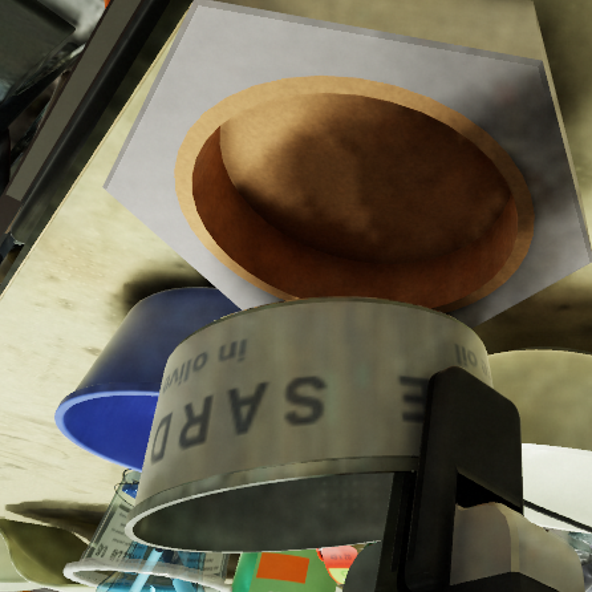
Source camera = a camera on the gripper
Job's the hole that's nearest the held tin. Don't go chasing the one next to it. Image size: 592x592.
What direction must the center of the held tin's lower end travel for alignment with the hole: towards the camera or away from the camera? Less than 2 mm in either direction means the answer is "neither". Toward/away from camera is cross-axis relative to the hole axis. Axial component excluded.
towards
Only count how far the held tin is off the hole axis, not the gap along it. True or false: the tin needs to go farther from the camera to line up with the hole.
False
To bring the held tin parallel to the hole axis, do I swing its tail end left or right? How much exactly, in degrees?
10 degrees left
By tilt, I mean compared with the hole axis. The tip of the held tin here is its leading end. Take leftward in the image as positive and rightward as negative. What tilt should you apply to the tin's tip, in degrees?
-10°
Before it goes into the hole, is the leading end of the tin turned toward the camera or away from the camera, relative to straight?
toward
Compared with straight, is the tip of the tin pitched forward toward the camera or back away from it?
The tip is pitched forward toward the camera.
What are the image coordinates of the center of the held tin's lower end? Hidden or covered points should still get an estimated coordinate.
[335, 370]
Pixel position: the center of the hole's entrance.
[357, 227]
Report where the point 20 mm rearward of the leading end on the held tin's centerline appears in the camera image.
[334, 449]
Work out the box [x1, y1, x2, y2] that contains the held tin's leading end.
[169, 294, 483, 420]
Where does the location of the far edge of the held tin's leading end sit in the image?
[323, 420]
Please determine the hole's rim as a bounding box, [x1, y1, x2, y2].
[191, 94, 517, 313]
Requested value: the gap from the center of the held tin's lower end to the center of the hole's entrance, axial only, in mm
26
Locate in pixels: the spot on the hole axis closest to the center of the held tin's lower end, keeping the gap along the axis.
[338, 312]
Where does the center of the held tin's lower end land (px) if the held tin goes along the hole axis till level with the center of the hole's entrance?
[352, 290]
